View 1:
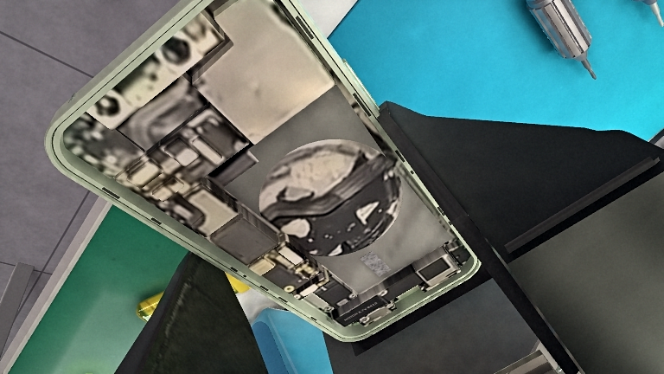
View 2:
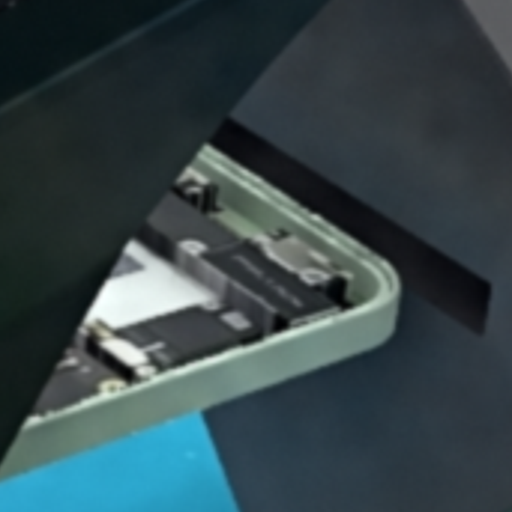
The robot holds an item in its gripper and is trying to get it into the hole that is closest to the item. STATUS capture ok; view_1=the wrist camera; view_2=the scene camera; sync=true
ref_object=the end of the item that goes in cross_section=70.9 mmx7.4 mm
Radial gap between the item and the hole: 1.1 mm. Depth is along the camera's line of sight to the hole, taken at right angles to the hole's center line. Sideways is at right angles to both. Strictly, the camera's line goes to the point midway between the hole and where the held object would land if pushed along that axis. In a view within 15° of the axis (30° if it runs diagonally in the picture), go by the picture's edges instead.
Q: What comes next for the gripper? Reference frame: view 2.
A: Move the item 2.5 mm down in the image. Then guide it straight in.
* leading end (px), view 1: [413, 302]
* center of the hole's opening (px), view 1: [418, 309]
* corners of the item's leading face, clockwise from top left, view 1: [356, 327], [467, 262], [476, 275], [360, 342]
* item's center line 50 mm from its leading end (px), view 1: [355, 250]
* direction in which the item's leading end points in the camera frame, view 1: [0.54, 0.55, 0.63]
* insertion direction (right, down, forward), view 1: [0.53, 0.57, 0.63]
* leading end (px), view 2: [276, 209]
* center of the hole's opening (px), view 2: [330, 210]
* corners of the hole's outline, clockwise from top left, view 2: [190, 92], [492, 284], [483, 338], [185, 143]
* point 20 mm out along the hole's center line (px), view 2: [229, 238]
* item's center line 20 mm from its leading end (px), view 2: [171, 238]
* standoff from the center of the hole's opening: 10.2 mm
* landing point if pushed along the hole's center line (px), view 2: [326, 195]
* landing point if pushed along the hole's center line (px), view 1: [422, 311]
